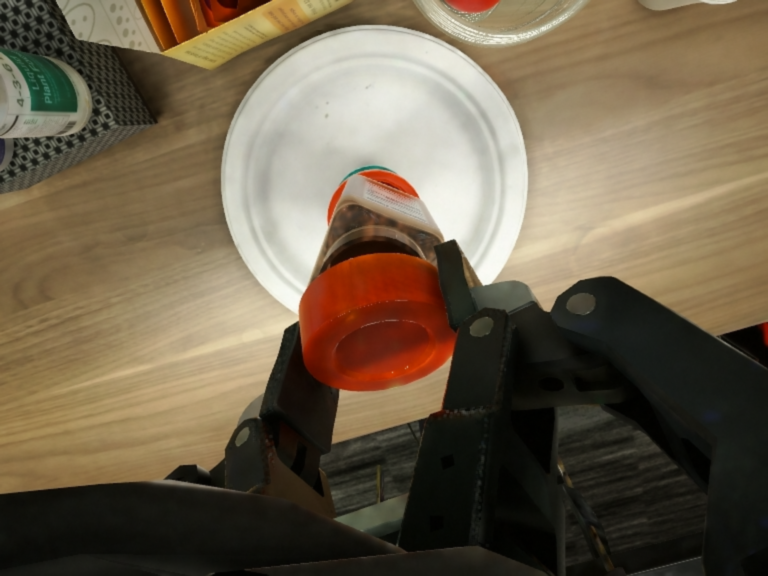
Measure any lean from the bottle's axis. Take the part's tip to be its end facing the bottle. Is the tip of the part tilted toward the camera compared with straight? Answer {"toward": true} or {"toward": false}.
{"toward": true}

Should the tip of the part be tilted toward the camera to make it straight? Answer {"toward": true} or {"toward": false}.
{"toward": false}

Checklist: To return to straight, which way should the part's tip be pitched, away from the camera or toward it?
The tip should be pitched 29° away from the camera.

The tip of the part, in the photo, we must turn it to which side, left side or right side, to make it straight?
right

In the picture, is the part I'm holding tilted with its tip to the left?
Yes
